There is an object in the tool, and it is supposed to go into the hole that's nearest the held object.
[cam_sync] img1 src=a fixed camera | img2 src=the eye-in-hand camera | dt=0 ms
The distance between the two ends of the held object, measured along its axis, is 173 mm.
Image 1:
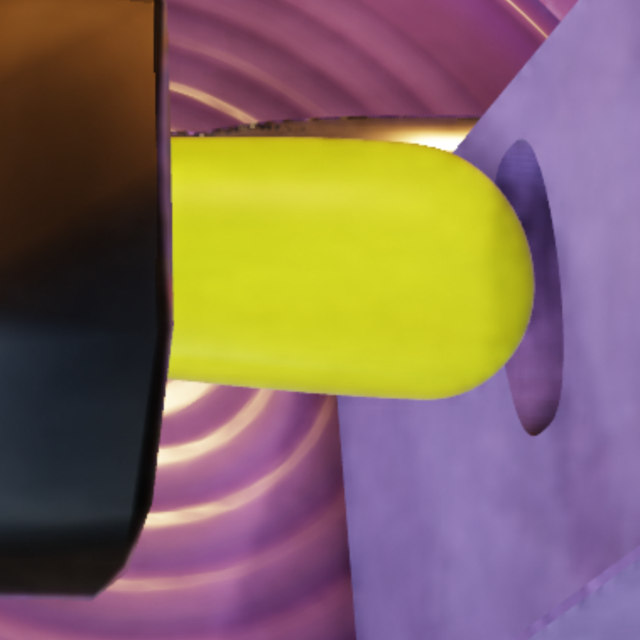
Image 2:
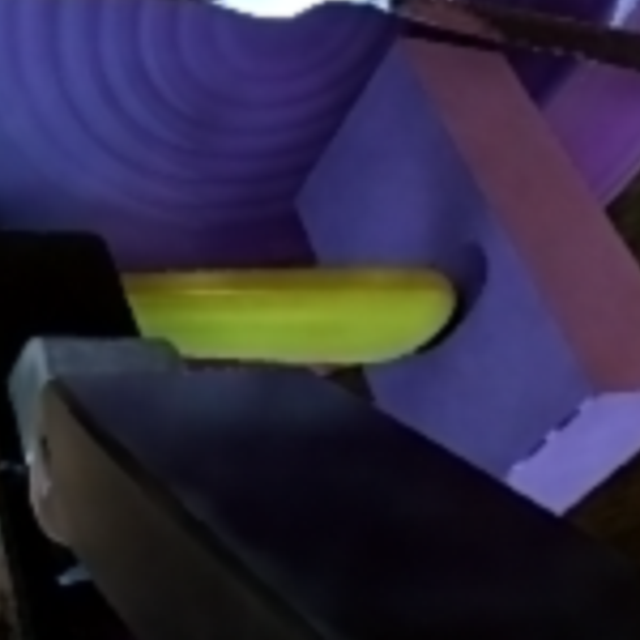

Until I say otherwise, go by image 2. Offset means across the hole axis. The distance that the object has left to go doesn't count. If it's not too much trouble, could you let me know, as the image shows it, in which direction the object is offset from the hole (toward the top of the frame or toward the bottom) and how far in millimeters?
Toward the bottom of the frame, 3.4 mm
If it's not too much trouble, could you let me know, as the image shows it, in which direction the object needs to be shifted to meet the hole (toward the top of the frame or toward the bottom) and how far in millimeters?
Toward the top of the frame, 3.4 mm
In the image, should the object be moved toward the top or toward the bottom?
Top
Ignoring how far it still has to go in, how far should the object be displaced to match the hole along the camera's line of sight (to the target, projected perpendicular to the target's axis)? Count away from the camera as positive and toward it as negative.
+1.6 mm
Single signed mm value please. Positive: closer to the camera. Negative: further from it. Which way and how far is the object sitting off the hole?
1.6
